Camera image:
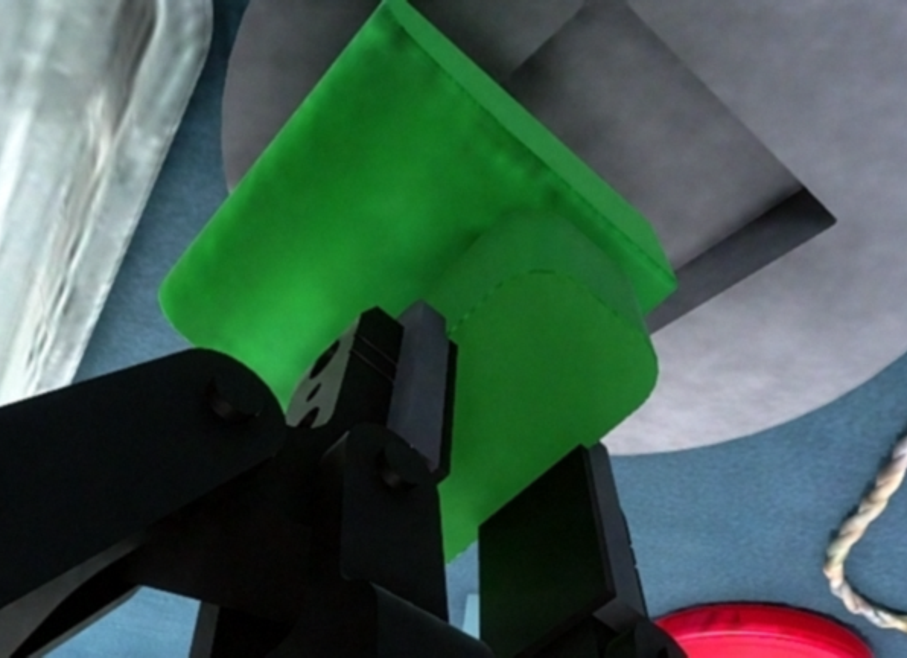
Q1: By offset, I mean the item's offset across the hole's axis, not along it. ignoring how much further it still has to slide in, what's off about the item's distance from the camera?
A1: it's too close
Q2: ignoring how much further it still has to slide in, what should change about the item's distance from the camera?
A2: make it farther
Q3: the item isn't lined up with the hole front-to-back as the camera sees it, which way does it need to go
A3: back, away from the camera
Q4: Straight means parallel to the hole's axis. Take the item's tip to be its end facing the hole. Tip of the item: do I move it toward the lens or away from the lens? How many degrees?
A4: Toward the lens, 15°
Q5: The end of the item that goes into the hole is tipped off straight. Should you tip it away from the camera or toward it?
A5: toward
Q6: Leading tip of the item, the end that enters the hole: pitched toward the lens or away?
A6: Away
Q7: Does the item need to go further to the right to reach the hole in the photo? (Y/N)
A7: Y
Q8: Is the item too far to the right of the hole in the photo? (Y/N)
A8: N
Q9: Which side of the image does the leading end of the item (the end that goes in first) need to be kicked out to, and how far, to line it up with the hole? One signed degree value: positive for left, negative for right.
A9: -5°
